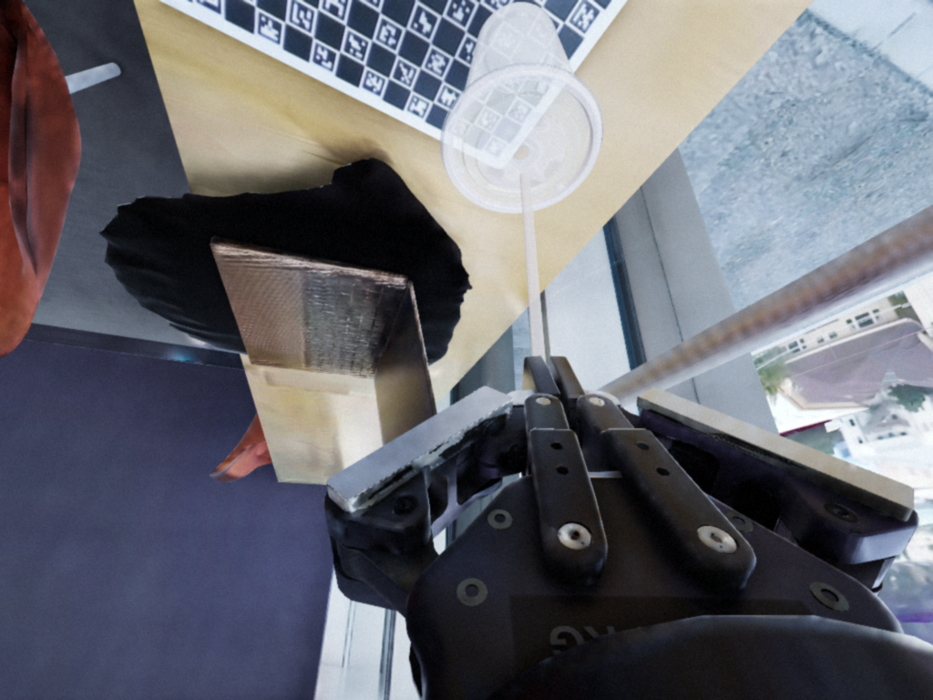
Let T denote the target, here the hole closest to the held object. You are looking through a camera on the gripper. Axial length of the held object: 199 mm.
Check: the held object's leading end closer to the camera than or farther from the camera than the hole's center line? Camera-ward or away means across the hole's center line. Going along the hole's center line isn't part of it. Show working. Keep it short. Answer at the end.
Leading end at [524, 175], hole at [518, 154]
Gap along the axis ≈ 22.6 mm
Pushed straight in, it lands at [522, 151]
Its miss has a component of 3.1 px closer to the camera
Scale that way ≈ 1.4 px/mm
Offset = 3.1 / 1.4 = 2.2 mm
Final answer: Closer
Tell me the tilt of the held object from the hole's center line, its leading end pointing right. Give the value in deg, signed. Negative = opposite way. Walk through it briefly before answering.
Leading end at [524, 175]
50 mm back along its center line: [529, 237]
If it were straight, that would be at [530, 238]
The difference has a component of 0.6 px left
At about 1.86 px/mm, that's 0.6 / 1.86 = 0.3 mm
Its rear end leans asin(0.3 / 50) = 0° that way
Final answer: 0
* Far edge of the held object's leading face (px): [525, 179]
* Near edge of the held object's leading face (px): [524, 171]
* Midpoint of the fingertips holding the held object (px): [542, 377]
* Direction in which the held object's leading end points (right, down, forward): [0.02, -0.88, 0.47]
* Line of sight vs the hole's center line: 37 degrees
